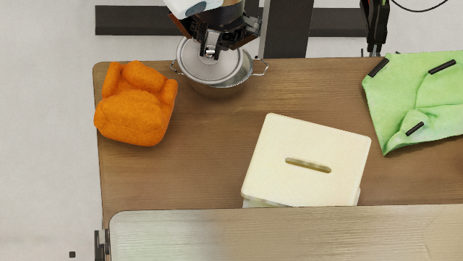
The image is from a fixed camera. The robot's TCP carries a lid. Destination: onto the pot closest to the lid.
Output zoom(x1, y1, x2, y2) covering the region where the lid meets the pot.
zoom(100, 0, 280, 180)
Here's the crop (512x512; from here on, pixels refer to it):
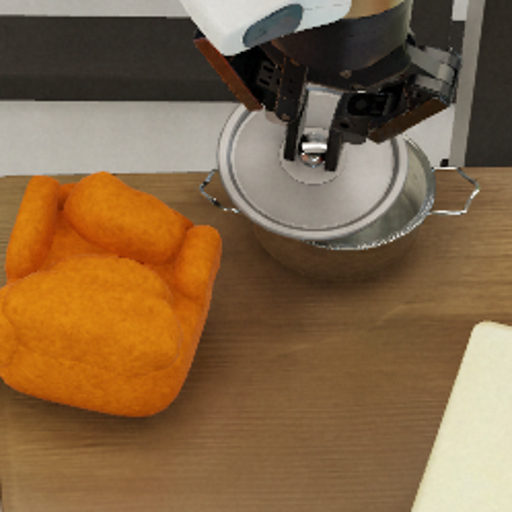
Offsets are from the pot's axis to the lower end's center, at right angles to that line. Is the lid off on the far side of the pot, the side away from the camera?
No
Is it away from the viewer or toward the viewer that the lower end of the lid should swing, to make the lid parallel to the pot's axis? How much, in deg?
toward, 13°
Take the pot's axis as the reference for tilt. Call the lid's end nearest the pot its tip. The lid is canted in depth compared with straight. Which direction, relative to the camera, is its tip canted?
Away from the camera
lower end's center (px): [310, 164]
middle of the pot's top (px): [340, 179]
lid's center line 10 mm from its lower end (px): [311, 153]
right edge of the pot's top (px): [436, 189]
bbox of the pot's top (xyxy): [245, 112, 436, 249]
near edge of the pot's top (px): [333, 248]
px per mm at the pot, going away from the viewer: 1.4
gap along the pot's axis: 16 mm
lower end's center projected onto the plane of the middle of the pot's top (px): [308, 186]
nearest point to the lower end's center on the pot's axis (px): [343, 157]
